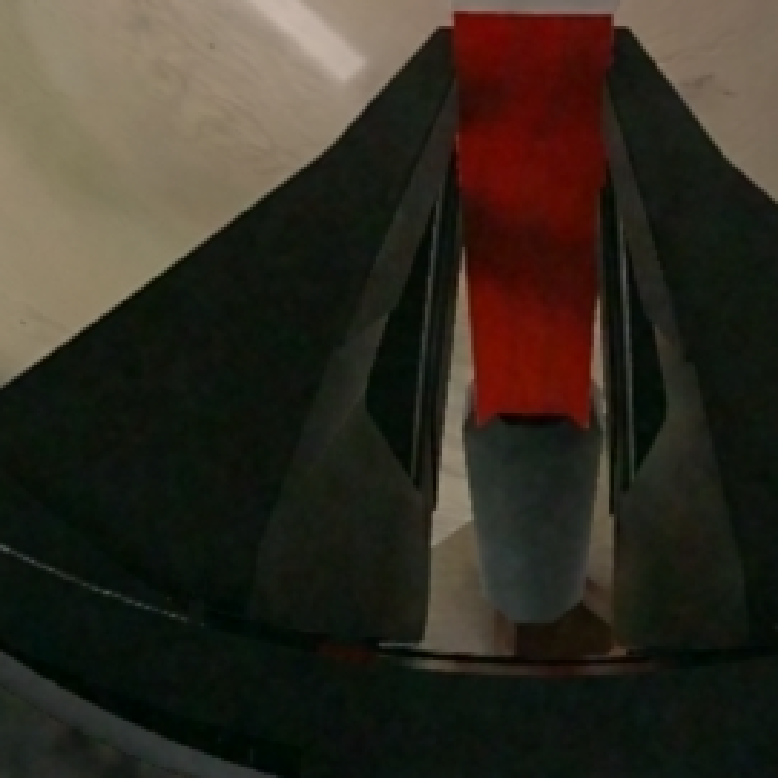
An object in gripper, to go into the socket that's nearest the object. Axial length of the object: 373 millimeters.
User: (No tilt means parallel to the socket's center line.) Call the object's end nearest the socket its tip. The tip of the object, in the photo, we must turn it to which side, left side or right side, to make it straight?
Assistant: right
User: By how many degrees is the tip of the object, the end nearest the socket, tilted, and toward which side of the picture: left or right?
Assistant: 3° to the left
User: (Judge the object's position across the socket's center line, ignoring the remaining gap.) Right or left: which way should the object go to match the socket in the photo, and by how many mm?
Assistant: Right, 6.4 mm
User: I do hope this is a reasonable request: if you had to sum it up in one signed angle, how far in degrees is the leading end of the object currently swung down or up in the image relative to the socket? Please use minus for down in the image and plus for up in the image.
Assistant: -8°
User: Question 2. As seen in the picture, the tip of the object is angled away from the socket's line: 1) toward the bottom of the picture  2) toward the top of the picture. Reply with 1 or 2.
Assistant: 1
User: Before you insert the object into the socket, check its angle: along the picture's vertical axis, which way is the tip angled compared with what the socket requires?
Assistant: Down
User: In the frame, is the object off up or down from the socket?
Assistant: up
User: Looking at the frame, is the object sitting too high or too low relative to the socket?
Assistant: Too high
